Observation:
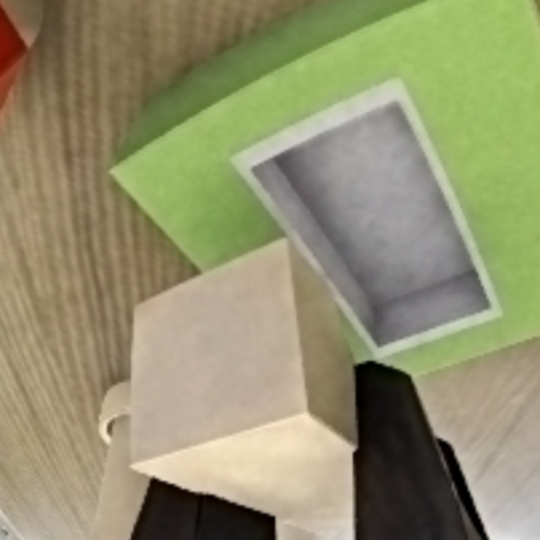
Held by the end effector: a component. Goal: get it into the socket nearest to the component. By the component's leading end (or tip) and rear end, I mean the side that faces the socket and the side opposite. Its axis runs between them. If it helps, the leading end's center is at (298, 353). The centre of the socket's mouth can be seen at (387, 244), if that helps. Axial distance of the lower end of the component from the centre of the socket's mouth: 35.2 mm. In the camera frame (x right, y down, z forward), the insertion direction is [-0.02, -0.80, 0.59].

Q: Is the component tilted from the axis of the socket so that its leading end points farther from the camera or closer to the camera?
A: closer

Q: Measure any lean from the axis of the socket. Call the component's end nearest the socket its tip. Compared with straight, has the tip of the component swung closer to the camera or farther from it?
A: closer

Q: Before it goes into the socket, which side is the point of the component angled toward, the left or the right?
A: It's angled toward the left.
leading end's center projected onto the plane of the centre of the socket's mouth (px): (298, 242)
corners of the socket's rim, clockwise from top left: (249, 168), (397, 98), (491, 308), (378, 347)

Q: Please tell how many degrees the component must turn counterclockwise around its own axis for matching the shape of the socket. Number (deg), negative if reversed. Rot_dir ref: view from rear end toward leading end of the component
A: 1.5

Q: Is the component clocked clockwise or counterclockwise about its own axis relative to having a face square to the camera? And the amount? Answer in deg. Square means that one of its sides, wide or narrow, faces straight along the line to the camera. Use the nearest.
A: counterclockwise, 24.8 degrees
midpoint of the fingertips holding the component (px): (306, 417)

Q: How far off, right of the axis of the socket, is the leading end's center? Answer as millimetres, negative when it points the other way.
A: -21.4

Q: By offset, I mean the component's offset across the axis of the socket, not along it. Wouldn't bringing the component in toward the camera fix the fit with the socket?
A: No

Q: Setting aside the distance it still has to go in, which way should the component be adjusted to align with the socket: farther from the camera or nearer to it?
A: Farther
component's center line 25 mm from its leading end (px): (311, 474)
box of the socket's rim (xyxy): [249, 98, 491, 347]
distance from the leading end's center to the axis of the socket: 21.6 mm
